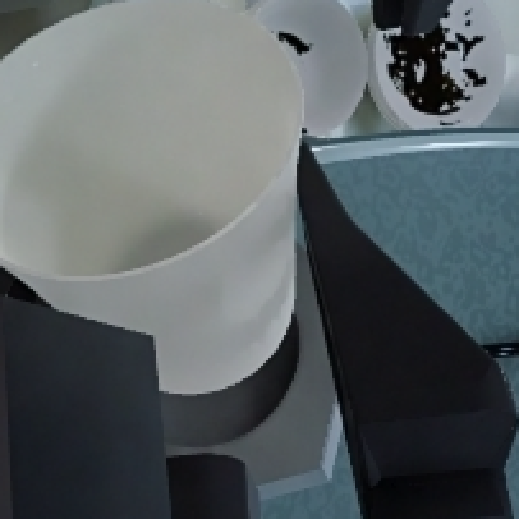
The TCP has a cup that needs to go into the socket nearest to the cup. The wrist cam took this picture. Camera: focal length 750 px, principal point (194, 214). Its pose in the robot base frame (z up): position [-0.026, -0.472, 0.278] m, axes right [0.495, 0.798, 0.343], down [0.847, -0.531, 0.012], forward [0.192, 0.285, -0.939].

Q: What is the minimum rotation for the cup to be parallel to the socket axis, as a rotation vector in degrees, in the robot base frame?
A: [4, 8, 5]
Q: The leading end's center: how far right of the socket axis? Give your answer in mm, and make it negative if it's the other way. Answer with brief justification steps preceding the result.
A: Leading end at (197, 305), socket at (198, 342)
Gap along the axis ≈ 27.9 mm
Pushed straight in, it lands at (217, 334)
Its miss has a component of 19.7 px right
Scale that way ≈ 3.37 px/mm
Offset = 19.7 / 3.37 = 5.8 mm
Answer: +5.8
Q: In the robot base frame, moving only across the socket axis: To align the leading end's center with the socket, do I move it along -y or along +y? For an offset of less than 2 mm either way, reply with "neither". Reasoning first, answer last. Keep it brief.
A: Move right ≈ -5.8 mm, along [0.37, 0.77, 0.52]
Move down in the image ≈ 2.2 mm, along [0.69, -0.60, 0.41]
y: -5.8 × 0.77 + 2.2 × -0.6 = -5.8 mm
Answer: -y
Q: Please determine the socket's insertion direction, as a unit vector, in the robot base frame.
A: [0.62, 0.20, -0.75]
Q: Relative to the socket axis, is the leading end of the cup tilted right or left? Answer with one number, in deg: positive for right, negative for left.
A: 0
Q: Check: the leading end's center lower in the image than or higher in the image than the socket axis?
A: higher
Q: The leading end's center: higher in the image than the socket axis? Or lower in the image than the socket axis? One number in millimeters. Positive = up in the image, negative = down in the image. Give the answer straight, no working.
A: +2.2
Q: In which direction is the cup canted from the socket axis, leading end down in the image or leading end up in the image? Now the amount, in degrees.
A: 10° down
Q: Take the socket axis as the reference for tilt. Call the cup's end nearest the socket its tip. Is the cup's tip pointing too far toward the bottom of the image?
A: Yes
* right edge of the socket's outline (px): (299, 336)
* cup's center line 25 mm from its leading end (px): (175, 254)
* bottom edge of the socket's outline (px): (198, 447)
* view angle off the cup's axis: 31°
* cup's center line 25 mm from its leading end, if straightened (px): (174, 272)
